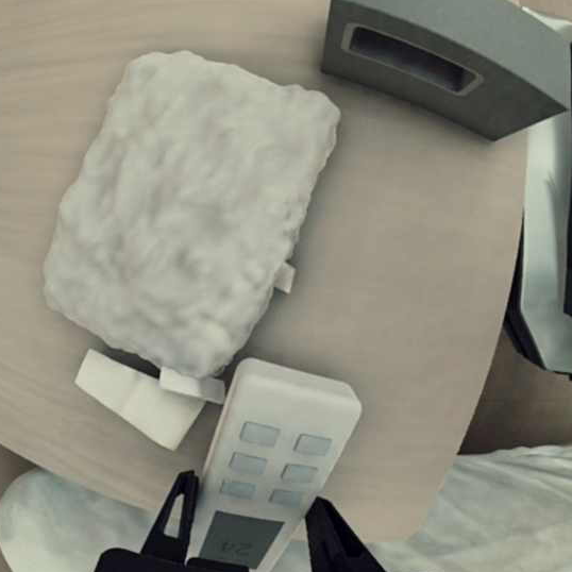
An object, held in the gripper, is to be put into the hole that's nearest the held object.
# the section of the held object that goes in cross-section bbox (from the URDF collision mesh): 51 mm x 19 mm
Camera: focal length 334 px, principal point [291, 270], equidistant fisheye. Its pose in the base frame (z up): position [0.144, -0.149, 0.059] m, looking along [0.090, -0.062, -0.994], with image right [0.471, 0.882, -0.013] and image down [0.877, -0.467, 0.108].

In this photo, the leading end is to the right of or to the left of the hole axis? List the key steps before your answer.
Leading end at [303, 379], hole at [411, 60]
Gap along the axis ≈ 136.2 mm
Pushed straight in, it lands at [404, 56]
Its miss has a component of 8.5 px left
Scale that way ≈ 2.45 px/mm
Offset = 8.5 / 2.45 = 3.5 mm
=> Left

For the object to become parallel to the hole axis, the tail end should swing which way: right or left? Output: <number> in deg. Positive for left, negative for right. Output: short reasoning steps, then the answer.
Leading end at [303, 379]
50 mm back along its center line: [264, 471]
If it were straight, that would be at [268, 470]
The difference has a component of 3.7 px left
At about 2.23 px/mm, that's 3.7 / 2.23 = 1.7 mm
Its tail end leans asin(1.7 / 50) = 2° that way, so its leading end points right
=> -2

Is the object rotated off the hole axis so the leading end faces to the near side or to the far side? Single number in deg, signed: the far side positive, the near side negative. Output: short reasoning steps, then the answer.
Leading end at [303, 379]
50 mm back along its center line: [264, 471]
If it were straight, that would be at [268, 470]
The difference has a component of 1.9 px to the near side
At about 1.37 px/mm, that's 1.9 / 1.37 = 1.4 mm
Its tail end leans asin(1.4 / 50) = 2° that way, so its leading end points to the far side
=> 2

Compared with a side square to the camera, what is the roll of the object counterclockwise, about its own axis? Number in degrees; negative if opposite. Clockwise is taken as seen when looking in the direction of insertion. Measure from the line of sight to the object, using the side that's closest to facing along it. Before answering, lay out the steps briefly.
Across its leading end, its midline runs from [246, 363] to [356, 391]
Square to the camera, that would run from [249, 356] to [359, 399]
So it's rolled about 19° clockwise
=> -19

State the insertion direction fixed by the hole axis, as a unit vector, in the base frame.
[-0.70, 0.71, 0.00]

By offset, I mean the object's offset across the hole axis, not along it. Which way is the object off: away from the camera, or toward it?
toward

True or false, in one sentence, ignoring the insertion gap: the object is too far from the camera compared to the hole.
False, it is not too far from the camera.

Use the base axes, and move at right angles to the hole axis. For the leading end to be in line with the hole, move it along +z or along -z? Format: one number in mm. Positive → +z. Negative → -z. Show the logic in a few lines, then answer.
Move right ≈ 3.5 mm, along [0.70, 0.69, 0.18]
Move to the far side ≈ 1.4 mm, along [0.13, 0.12, -0.98]
z: 3.5 × 0.18 + 1.4 × -0.98 = -0.7 mm
=> -0.7

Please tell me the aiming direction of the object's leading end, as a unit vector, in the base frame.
[-0.67, 0.74, -0.02]

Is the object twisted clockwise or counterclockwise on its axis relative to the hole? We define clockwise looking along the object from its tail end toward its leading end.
Clockwise

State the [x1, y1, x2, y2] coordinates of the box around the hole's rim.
[347, 24, 479, 93]

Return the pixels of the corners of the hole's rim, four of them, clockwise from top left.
[354, 24], [479, 75], [457, 93], [347, 50]

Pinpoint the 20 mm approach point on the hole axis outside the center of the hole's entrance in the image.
[402, 98]

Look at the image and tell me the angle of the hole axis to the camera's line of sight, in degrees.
56

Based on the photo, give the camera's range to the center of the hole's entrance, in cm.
14.9 cm
